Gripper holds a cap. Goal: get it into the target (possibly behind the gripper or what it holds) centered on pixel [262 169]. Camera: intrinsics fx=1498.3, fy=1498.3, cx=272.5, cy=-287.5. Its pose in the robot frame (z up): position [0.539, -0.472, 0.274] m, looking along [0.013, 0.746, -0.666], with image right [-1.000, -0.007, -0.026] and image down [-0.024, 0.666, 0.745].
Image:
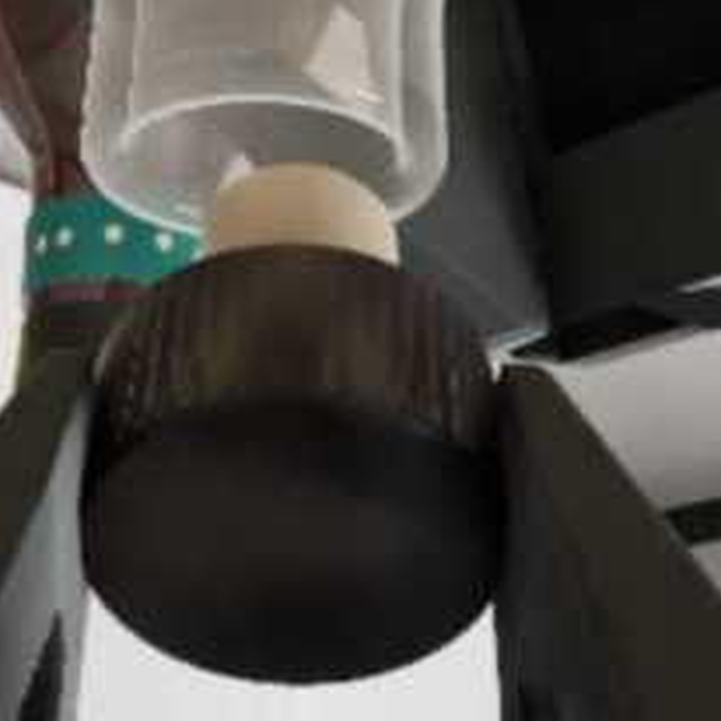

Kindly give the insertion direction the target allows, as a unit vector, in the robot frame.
[0.00, 0.00, -1.00]
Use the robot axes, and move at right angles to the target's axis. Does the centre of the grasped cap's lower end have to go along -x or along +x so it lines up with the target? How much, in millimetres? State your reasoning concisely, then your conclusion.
Move right ≈ -3.0 mm, along [-1.00, 0.00, 0.00]
Move farther from the camera ≈ 0.1 mm, along [0.00, 1.00, 0.00]
x: -3.0 × -1.0 + 0.1 × 0.0 = 3.0 mm
So: 3.0 mm +x
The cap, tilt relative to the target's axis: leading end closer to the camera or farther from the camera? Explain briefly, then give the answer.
If it were straight, the cap would be seen about 67° from end-on
It's seen about 44° from end-on
Its rear end leans 67 - 44 = 23° closer to the camera, so its leading end points farther from the camera
So: Farther
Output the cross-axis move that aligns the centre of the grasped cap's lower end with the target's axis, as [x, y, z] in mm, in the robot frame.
[3.0, 0.1, 0.0]
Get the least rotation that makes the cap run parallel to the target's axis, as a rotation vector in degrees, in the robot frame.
[-23, 0, 0]
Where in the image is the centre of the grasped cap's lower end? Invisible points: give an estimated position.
x=298, y=232
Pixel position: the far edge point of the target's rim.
x=262, y=226
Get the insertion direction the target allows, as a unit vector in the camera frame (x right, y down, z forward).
[0.03, -0.75, 0.67]
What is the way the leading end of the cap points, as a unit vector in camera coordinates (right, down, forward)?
[0.03, -0.42, 0.91]
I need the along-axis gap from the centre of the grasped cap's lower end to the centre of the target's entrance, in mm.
5.2
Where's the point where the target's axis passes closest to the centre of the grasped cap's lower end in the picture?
x=260, y=231
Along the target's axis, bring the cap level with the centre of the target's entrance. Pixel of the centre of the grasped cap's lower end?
x=299, y=169
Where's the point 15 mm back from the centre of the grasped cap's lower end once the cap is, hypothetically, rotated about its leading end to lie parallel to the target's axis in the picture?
x=295, y=433
